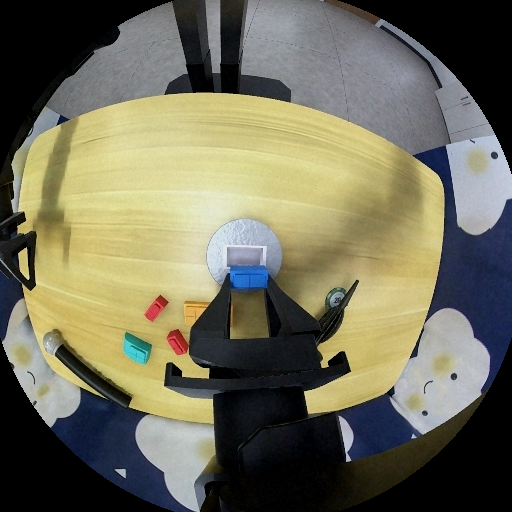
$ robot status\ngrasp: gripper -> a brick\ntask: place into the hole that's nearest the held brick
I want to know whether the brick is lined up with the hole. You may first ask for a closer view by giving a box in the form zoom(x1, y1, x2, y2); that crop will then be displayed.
zoom(210, 220, 310, 320)
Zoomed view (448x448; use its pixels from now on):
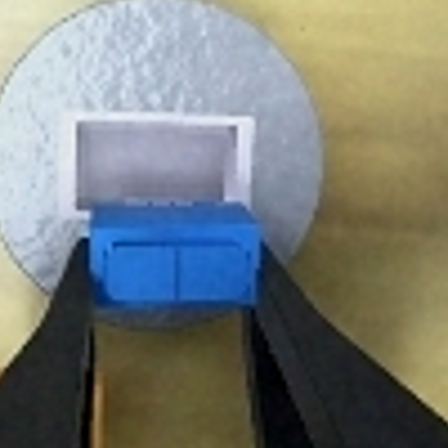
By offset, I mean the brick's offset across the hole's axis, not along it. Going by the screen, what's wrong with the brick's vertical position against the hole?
It's low
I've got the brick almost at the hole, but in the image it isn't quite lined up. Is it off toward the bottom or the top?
bottom
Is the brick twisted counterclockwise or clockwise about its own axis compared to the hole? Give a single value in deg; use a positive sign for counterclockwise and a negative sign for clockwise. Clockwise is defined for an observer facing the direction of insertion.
2
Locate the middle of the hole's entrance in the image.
(156,167)
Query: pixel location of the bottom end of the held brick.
(168,240)
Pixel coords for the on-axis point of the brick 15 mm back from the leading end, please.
(174,260)
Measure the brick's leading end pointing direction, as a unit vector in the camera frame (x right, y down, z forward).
[-0.12, -0.17, 0.98]
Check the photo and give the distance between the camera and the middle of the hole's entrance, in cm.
18.9 cm
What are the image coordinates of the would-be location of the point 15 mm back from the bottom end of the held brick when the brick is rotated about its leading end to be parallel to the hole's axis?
(174,259)
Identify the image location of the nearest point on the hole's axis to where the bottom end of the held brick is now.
(162,184)
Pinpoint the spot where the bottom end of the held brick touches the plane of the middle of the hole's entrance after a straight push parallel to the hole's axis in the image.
(160,217)
